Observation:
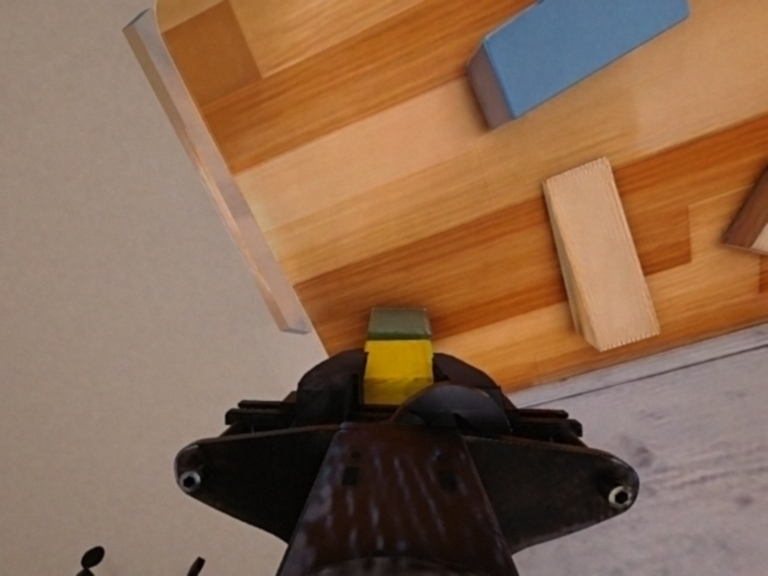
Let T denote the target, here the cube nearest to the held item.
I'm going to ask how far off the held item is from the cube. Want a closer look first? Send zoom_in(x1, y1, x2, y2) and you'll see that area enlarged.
zoom_in(340, 330, 470, 460)
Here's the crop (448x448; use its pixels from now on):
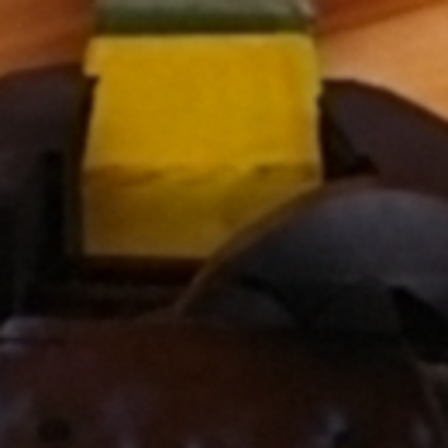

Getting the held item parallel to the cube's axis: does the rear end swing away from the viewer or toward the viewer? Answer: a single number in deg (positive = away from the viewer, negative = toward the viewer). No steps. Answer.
-1

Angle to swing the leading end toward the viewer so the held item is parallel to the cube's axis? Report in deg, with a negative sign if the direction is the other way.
-1

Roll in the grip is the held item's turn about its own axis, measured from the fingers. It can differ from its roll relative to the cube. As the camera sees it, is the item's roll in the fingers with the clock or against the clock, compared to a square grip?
against the clock

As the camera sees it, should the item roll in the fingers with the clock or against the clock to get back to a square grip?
with the clock

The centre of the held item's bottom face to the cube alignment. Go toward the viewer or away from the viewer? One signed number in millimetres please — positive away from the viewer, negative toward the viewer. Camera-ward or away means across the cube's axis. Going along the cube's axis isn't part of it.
0

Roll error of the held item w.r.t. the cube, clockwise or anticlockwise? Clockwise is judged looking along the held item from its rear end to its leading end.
anticlockwise

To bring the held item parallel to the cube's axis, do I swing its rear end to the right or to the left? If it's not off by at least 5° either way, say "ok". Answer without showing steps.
ok

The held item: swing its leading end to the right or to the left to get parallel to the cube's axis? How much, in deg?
left, 1°

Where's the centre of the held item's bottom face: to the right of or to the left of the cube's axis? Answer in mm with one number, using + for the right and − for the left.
-1

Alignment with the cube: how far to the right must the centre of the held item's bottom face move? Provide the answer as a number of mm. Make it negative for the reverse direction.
1

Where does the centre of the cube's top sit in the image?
[205, 101]

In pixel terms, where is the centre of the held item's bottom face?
[203, 126]

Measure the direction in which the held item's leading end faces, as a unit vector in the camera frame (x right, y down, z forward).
[0.04, -0.35, 0.94]

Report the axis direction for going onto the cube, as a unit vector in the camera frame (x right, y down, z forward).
[0.03, -0.33, 0.94]

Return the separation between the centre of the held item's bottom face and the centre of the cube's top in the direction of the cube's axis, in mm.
6 mm

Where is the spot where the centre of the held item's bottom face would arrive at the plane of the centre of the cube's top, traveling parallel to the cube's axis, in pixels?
[202, 101]

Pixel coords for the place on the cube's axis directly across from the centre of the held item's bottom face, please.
[206, 126]

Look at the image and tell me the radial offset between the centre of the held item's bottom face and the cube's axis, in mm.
1 mm
